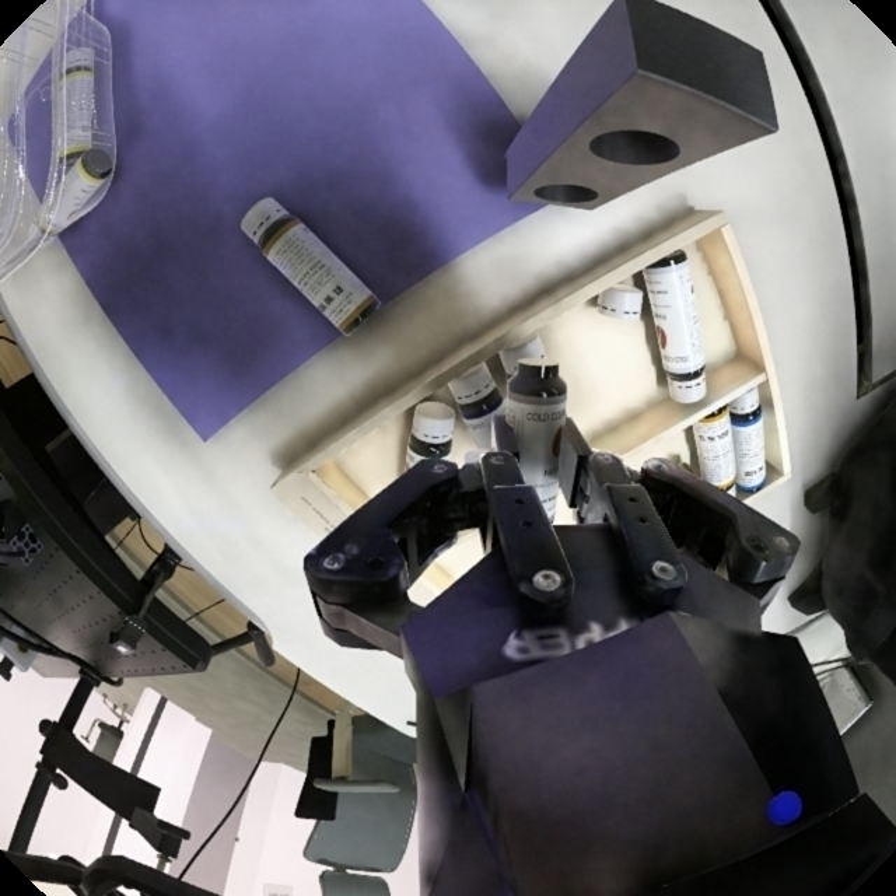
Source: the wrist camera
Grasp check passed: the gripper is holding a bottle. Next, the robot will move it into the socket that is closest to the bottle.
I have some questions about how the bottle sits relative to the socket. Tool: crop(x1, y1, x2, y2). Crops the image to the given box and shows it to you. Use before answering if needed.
crop(320, 70, 790, 540)
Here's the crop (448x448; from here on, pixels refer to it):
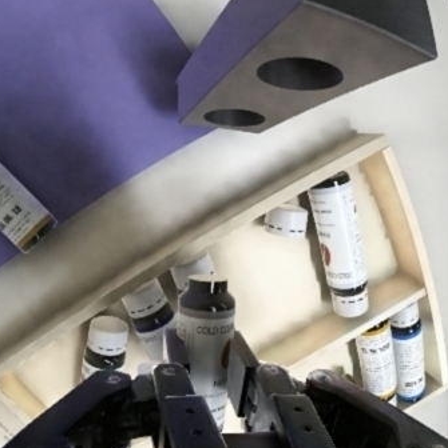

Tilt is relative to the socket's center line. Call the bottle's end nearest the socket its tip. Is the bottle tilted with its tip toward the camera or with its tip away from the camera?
It's tilted 4° with its tip toward the camera.

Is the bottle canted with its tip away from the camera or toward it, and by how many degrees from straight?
Tip toward the camera, 4°

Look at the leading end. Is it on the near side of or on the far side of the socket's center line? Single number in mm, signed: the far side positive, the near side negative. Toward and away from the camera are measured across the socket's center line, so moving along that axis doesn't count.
+0.1

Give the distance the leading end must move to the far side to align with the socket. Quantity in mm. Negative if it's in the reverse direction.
-0.1

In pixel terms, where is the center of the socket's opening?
(234, 118)

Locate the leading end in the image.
(208, 277)

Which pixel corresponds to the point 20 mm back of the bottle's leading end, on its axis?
(205, 325)

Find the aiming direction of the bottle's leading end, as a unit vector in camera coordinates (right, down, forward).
[-0.01, -0.92, -0.38]

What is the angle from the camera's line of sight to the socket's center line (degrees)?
73

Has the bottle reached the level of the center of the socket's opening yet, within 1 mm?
No

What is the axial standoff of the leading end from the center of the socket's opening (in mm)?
65.8

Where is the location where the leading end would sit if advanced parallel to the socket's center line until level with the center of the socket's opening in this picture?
(211, 117)

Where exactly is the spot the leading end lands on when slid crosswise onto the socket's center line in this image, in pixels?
(230, 279)

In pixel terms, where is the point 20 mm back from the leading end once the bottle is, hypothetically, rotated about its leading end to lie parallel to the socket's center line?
(205, 326)
